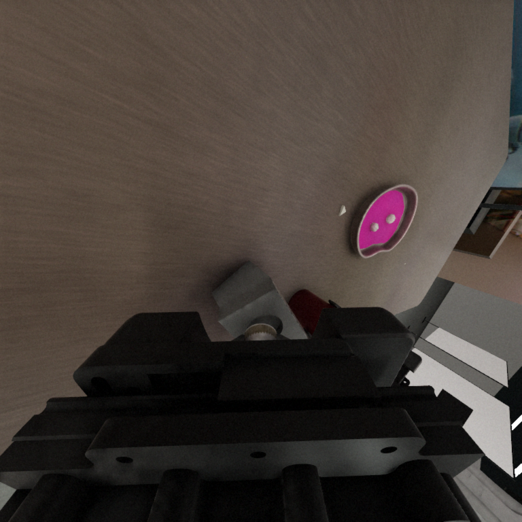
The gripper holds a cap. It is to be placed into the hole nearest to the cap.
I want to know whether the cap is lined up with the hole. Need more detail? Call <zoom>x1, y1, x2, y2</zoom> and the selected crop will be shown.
<zoom>200, 280, 300, 380</zoom>
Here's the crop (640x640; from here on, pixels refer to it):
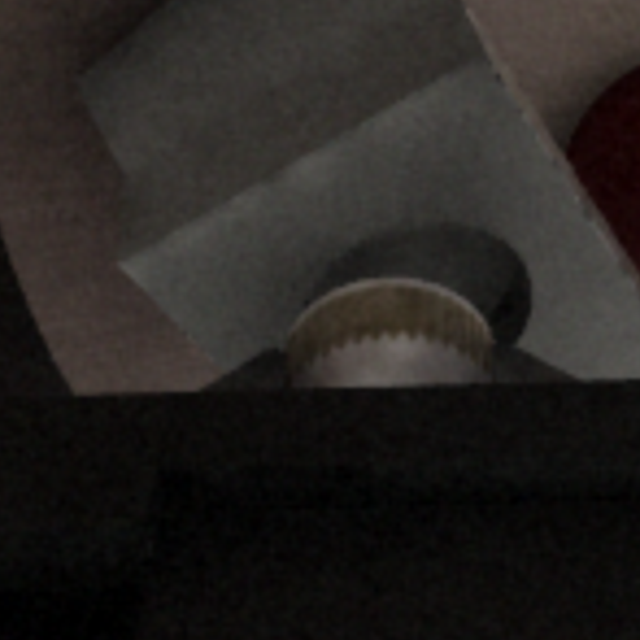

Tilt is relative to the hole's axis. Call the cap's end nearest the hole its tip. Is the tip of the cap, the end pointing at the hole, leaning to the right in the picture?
Yes

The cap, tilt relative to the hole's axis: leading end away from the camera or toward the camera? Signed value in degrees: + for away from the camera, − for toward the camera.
2

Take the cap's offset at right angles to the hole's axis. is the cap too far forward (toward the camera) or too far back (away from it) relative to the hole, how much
too far forward, 3.5 mm

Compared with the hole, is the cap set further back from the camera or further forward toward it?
Further forward

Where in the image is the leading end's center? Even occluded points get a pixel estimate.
(388, 358)

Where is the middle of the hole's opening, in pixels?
(418, 315)

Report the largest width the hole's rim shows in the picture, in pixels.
237

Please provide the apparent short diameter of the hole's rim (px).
172

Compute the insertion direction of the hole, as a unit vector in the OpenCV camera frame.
[-0.17, -0.40, 0.90]

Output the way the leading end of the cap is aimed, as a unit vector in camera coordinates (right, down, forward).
[-0.03, -0.39, 0.92]

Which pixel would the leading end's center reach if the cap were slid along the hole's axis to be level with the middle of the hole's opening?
(378, 308)

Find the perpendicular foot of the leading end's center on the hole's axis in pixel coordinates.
(431, 364)
